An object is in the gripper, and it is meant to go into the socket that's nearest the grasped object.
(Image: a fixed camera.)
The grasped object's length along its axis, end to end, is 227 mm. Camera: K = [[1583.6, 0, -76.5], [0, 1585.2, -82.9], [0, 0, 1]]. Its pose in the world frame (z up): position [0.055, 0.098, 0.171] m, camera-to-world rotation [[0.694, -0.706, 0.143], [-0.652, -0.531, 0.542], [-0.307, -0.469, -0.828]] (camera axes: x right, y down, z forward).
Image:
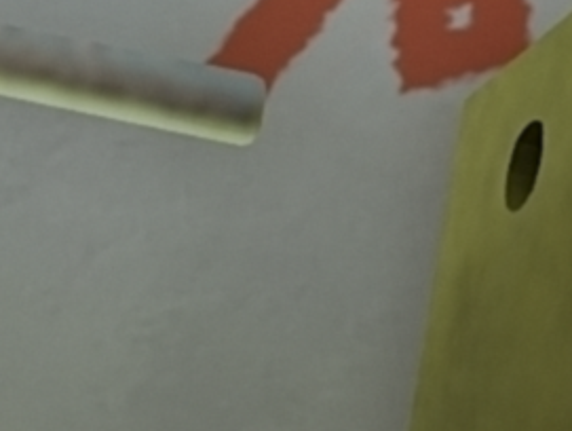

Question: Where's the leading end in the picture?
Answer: (260, 112)

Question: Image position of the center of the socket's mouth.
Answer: (524, 165)

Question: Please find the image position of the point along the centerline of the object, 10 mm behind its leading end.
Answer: (136, 86)

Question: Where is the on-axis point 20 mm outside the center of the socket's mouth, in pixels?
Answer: (273, 92)

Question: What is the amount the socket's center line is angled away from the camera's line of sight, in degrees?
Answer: 73

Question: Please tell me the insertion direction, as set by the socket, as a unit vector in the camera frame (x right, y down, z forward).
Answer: [0.96, 0.27, -0.09]

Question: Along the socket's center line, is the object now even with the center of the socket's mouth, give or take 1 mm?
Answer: No

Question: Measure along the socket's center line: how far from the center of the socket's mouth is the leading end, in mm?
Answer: 20.3 mm

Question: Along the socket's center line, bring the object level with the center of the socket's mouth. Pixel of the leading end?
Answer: (512, 185)

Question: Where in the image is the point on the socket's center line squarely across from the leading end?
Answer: (269, 91)

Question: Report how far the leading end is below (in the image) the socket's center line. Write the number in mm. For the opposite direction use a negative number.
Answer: 1.8

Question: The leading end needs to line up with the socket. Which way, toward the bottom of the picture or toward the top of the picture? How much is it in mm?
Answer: 1.8 mm up

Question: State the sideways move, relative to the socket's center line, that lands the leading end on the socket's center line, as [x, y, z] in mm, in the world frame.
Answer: [1.4, 0.0, 1.9]

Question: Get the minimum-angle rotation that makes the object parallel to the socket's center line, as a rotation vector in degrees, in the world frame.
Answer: [3, 3, -3]

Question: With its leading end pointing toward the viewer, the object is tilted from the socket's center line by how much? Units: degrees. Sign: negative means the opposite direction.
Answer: 2

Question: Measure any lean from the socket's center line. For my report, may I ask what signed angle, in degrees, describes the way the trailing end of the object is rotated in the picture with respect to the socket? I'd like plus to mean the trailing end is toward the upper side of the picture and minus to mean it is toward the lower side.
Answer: -5°

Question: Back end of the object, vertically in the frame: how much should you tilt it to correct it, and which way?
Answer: 5°, up

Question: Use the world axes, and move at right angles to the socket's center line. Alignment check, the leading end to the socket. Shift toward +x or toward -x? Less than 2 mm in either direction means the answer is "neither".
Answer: neither
